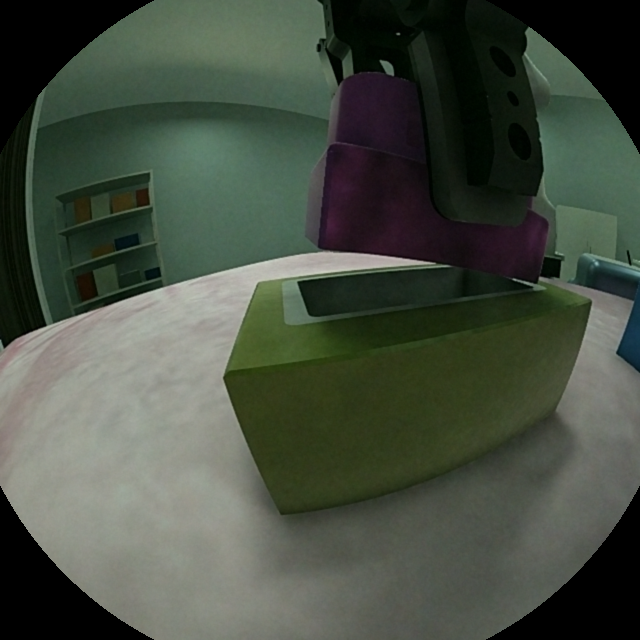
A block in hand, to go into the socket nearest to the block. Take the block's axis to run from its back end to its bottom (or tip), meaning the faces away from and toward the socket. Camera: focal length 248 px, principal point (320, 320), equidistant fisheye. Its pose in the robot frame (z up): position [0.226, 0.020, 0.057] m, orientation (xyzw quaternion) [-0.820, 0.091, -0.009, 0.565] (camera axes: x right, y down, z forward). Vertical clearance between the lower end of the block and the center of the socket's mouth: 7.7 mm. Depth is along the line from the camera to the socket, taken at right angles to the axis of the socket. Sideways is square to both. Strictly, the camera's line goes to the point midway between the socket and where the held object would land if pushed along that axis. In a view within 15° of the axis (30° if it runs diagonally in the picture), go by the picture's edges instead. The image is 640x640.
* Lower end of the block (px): (429, 255)
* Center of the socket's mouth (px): (420, 281)
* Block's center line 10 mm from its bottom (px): (435, 218)
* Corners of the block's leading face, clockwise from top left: (303, 235), (474, 260), (539, 285), (319, 250)
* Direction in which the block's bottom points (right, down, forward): [-0.09, 0.92, 0.39]
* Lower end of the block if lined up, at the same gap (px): (420, 253)
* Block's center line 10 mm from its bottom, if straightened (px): (429, 217)
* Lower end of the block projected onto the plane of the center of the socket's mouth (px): (429, 284)

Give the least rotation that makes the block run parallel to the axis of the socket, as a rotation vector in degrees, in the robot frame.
[-4, -10, 0]

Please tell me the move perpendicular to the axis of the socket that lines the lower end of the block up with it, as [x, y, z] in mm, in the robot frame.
[-0.6, 4.0, 0.0]

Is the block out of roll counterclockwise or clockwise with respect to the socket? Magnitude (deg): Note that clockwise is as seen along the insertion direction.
Clockwise, 1°

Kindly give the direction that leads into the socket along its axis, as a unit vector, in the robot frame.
[0.00, 0.00, -1.00]

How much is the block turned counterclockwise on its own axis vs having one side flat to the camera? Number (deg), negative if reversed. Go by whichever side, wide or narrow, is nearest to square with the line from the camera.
+34

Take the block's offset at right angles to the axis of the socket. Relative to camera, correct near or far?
Far

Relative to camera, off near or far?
Near

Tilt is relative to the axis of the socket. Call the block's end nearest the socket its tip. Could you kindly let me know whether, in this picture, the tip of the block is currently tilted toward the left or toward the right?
The tip is tilted toward the left.

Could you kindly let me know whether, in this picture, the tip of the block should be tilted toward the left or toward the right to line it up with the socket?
The tip should be tilted toward the right.
